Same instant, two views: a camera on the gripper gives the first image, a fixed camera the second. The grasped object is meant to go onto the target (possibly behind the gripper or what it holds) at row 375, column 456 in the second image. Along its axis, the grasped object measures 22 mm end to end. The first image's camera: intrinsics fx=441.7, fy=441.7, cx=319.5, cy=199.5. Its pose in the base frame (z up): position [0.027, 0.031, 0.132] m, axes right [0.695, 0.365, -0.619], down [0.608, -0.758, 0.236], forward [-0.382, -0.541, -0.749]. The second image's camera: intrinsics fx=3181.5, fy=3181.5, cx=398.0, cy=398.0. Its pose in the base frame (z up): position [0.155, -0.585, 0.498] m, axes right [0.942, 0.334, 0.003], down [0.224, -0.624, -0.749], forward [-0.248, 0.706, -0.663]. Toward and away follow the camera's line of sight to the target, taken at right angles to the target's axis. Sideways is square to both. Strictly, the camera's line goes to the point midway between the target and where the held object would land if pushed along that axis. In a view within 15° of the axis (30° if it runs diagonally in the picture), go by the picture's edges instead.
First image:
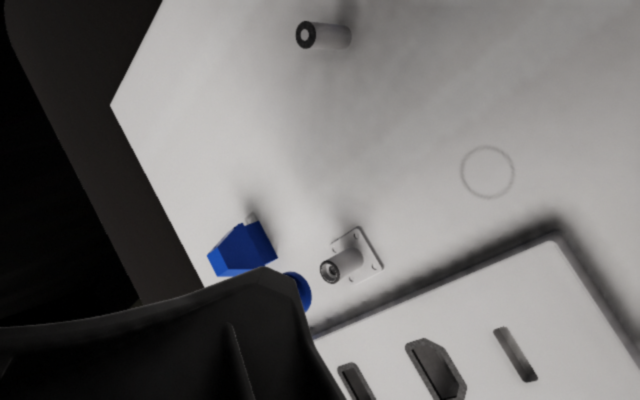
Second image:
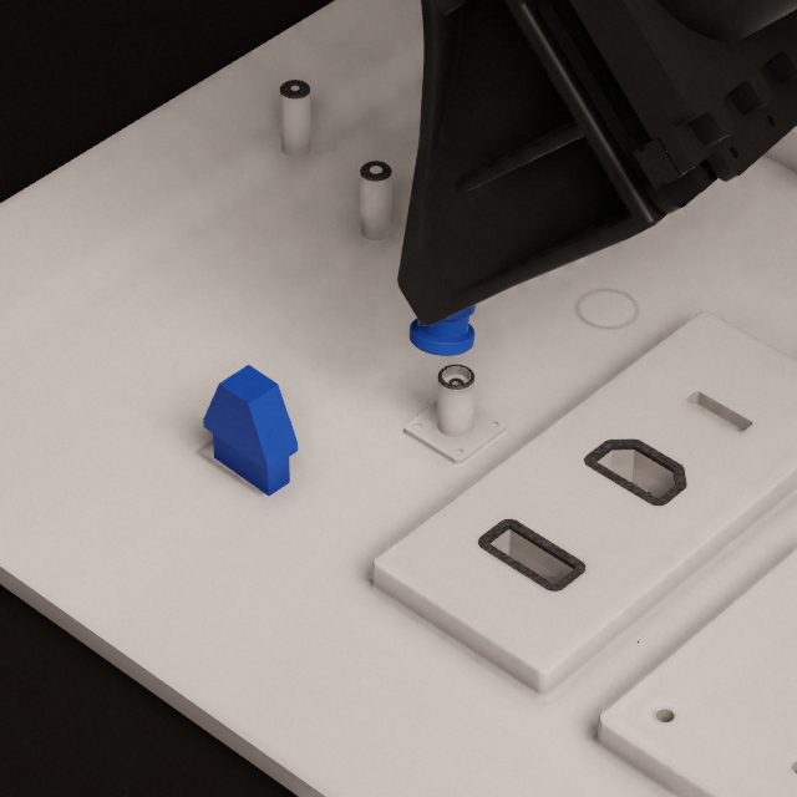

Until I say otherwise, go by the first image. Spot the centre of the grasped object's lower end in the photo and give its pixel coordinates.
[293, 293]

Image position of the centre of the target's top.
[328, 272]

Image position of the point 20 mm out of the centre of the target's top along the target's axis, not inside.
[289, 296]

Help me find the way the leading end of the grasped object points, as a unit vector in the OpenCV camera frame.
[0.50, -0.06, 0.86]

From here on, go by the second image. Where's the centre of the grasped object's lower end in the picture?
[441, 341]

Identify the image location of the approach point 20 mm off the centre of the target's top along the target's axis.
[457, 307]

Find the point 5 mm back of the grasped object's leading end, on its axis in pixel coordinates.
[443, 321]

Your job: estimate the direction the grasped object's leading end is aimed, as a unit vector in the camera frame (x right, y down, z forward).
[-0.10, 0.87, 0.48]

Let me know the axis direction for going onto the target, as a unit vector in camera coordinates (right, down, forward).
[0.00, 0.75, 0.66]

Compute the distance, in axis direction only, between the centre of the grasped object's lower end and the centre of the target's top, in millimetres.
13.5 mm

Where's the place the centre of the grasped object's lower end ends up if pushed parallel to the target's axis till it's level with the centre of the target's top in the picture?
[440, 386]

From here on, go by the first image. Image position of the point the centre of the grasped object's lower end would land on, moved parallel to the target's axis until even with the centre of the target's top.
[319, 278]

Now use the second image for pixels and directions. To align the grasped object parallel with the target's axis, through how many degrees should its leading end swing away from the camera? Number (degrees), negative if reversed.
12.9

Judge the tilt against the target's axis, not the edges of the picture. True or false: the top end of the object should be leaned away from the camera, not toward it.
False

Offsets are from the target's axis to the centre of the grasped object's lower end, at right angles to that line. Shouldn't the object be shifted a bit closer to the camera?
No

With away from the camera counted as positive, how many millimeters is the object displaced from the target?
-4.0 mm

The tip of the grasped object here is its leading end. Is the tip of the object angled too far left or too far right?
Too far left

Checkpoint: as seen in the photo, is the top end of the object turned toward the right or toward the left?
right

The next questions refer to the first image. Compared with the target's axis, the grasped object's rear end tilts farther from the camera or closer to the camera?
Closer

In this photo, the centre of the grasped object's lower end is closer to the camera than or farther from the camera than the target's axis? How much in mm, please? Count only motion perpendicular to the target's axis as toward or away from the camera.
Farther, 5.3 mm
